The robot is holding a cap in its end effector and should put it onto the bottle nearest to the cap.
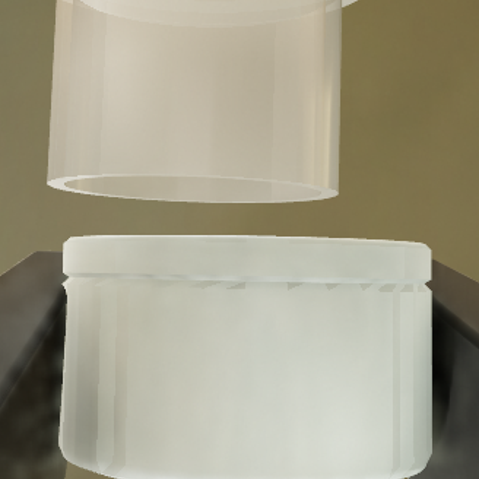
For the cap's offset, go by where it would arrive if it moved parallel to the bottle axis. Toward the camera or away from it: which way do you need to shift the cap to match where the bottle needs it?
Toward
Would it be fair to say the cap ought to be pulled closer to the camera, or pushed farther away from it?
pulled
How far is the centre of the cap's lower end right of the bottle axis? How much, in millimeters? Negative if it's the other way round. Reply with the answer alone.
4.8
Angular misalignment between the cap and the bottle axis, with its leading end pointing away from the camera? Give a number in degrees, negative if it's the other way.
-1
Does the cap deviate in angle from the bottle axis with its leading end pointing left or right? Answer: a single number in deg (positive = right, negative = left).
-1
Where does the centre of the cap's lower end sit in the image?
(245, 242)
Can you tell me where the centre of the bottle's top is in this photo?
(192, 190)
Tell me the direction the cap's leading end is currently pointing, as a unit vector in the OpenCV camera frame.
[0.02, -0.99, 0.10]
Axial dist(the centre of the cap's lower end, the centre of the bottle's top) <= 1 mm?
No
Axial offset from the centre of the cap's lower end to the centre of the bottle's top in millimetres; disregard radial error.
4.0 mm
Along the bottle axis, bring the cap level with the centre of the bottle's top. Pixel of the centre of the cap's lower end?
(246, 198)
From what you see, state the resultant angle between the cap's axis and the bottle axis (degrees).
2 degrees
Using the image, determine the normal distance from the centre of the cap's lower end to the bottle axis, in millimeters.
6.8 mm
